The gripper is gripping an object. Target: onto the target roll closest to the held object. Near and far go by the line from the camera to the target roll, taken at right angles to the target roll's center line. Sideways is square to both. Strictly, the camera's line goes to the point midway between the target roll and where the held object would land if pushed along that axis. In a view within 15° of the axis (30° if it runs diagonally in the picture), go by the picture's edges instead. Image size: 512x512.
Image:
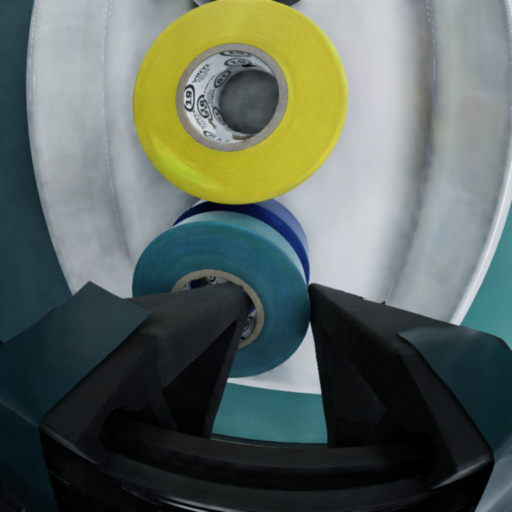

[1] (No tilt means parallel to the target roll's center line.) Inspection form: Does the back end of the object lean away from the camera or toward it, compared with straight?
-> The back end leans 10° toward the camera.

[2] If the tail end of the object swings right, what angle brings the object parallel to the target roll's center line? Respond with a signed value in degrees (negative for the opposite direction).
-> -1

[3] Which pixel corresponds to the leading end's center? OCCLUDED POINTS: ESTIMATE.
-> (224, 291)

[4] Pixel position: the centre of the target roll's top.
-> (232, 273)

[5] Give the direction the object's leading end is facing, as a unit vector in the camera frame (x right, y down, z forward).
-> [0.09, -0.35, 0.93]

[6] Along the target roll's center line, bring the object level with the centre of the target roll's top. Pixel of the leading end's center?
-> (232, 273)
